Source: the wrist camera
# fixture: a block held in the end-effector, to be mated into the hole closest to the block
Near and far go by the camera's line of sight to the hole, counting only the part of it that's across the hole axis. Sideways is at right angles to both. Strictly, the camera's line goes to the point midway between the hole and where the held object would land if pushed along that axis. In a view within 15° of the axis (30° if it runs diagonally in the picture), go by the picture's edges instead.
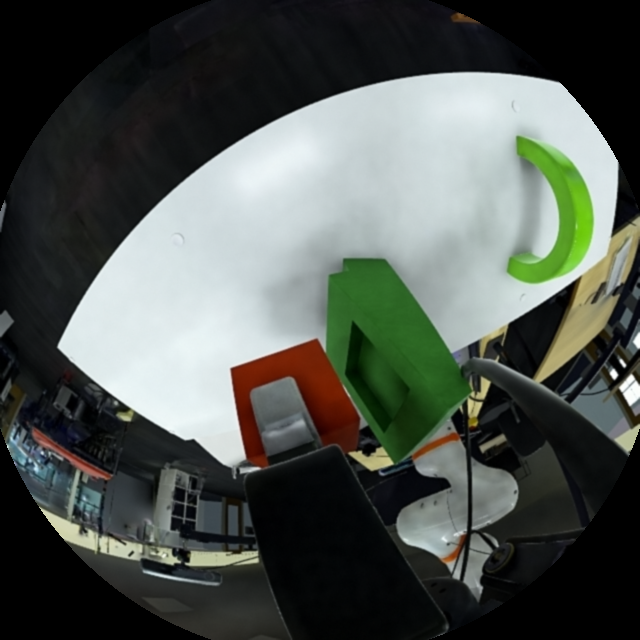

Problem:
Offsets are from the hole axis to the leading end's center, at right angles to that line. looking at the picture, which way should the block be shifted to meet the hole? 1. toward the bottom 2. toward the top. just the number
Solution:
2
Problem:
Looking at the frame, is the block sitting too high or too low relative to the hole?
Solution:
Too low
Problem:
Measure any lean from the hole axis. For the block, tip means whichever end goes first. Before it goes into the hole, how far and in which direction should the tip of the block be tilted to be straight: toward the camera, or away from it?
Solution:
8.0° away from the camera
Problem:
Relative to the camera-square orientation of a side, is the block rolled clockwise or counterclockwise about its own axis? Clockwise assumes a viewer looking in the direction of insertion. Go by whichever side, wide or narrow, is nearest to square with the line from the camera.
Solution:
Counterclockwise
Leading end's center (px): [338, 397]
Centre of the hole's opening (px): [369, 380]
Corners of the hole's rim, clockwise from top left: [352, 319], [410, 389], [384, 433], [344, 374]
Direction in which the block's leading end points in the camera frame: [0.93, -0.31, 0.20]
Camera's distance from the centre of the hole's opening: 14.1 cm
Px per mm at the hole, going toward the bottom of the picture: 1.7
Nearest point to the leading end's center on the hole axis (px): [337, 394]
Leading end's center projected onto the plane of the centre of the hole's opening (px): [371, 383]
